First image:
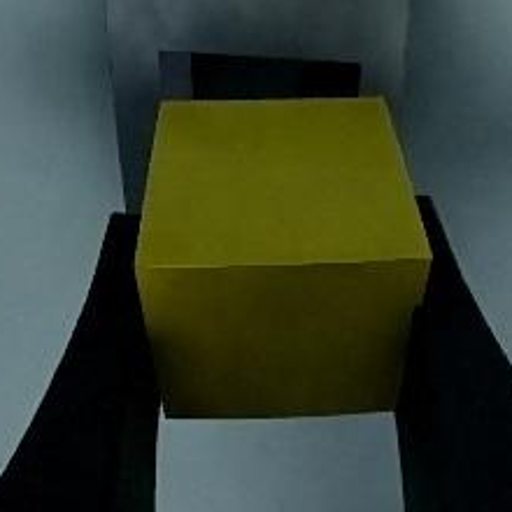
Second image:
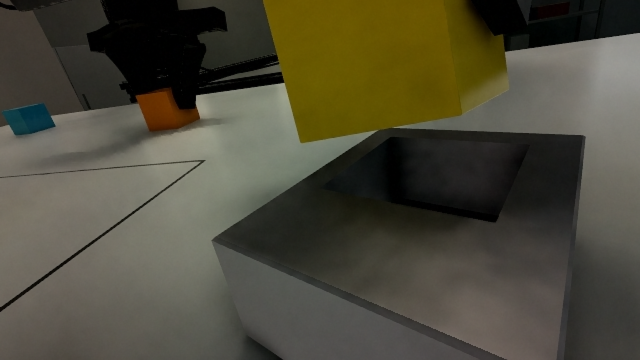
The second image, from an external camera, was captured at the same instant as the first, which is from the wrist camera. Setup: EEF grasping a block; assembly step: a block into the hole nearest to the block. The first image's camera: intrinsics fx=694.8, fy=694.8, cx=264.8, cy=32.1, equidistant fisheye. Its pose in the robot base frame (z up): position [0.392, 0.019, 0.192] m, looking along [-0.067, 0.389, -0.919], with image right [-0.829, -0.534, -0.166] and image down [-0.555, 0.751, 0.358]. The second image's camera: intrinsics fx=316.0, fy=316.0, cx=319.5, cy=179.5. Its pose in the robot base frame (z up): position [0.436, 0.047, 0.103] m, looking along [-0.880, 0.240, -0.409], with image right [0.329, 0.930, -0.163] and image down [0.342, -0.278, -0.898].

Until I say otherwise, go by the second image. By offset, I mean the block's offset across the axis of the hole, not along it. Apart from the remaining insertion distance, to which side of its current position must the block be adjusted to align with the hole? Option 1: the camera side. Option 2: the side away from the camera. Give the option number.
1
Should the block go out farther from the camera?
No
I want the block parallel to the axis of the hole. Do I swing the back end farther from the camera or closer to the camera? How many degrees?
10° closer
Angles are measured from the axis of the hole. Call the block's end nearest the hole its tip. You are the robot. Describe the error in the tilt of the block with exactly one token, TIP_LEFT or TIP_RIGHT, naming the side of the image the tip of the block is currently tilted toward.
TIP_RIGHT
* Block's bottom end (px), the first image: (272, 185)
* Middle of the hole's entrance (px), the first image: (257, 146)
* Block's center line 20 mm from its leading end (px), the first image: (277, 260)
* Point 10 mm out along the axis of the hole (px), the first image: (248, 171)
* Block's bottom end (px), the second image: (405, 116)
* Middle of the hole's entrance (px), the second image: (426, 166)
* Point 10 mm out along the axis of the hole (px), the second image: (425, 129)
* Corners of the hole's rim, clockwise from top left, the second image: (319, 188), (390, 136), (530, 144), (495, 222)
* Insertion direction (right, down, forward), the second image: [0.16, 0.90, 0.41]
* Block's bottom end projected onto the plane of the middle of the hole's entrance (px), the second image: (408, 163)
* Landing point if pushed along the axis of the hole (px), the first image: (282, 150)
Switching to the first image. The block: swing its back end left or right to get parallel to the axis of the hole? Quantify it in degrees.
13° left
